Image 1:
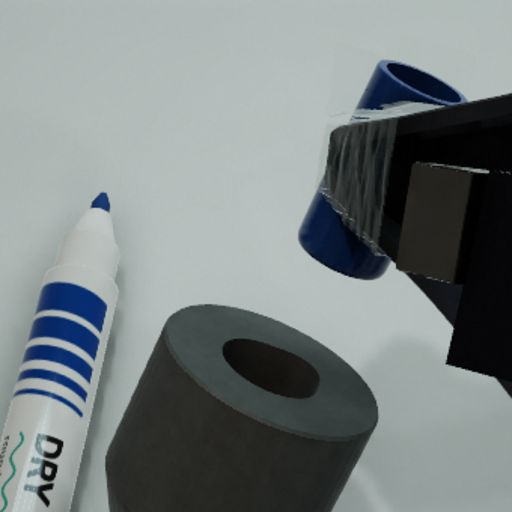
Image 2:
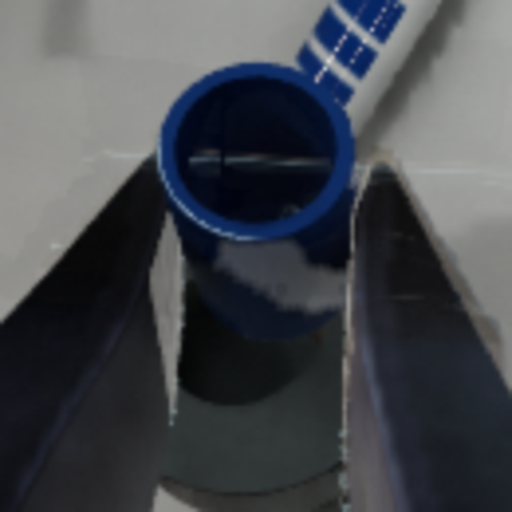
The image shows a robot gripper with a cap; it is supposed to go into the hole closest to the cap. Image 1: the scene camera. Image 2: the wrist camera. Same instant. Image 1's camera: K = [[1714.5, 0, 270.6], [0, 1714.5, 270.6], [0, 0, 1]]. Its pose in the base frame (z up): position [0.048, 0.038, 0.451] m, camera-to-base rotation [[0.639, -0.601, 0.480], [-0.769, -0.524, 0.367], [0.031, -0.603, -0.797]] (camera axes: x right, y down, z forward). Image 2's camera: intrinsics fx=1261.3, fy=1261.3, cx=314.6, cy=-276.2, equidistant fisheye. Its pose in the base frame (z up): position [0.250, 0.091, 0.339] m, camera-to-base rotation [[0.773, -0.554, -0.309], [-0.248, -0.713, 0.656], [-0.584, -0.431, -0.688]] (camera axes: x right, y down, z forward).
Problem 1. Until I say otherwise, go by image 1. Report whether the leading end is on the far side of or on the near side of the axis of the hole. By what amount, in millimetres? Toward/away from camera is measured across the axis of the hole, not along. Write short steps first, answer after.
Image 1: leading end at (342, 256), hole at (273, 367)
Image 2: leading end at (283, 270), hole at (240, 335)
Let g be the gap along the axis, d the offset away from image 1's camera, and s the offset to the right in image 1
s ≈ 2.0 mm
In image 1 it looks 20.2 mm out along the axis: 0.91 g + 0.41 d = 20.2
In image 2 it looks 5.7 mm across the axis (right is positive): 0.95 d + 0.32 s = 5.7
Solving: g = 19.8 mm, d = 5.3 mm
Final answer: 5.3 mm to the far side
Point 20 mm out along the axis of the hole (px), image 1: (326, 259)
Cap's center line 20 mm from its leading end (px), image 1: (397, 144)
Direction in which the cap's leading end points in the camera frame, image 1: [-0.40, 0.84, 0.36]
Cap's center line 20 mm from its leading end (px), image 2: (272, 197)
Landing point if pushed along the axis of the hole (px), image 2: (290, 323)
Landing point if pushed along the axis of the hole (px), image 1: (291, 360)
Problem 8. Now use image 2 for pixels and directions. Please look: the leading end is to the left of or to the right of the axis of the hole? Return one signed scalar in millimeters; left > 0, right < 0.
-5.7
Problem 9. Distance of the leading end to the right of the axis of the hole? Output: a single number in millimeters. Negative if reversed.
5.7
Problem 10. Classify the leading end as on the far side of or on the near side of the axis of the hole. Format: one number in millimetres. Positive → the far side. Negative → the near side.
0.3
